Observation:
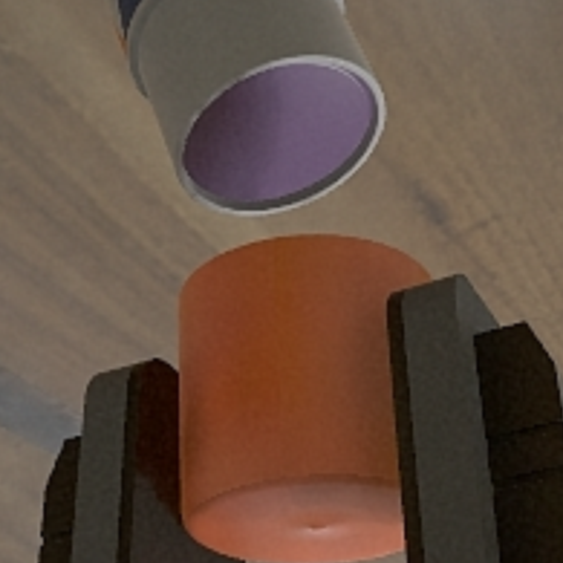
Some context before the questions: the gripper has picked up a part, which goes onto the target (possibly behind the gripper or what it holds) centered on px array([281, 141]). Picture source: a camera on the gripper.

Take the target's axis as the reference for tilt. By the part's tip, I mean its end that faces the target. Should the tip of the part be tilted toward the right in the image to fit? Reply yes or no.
no
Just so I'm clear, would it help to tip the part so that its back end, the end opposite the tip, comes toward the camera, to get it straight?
Yes
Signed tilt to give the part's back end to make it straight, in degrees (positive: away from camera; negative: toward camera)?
-2°
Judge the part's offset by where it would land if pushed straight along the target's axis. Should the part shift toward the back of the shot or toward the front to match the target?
Toward the front
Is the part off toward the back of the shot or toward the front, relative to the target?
Toward the back
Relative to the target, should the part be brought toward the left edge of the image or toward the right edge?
It should be brought toward the right edge.
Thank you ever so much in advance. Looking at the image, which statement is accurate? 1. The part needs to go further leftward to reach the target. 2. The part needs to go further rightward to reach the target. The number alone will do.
2
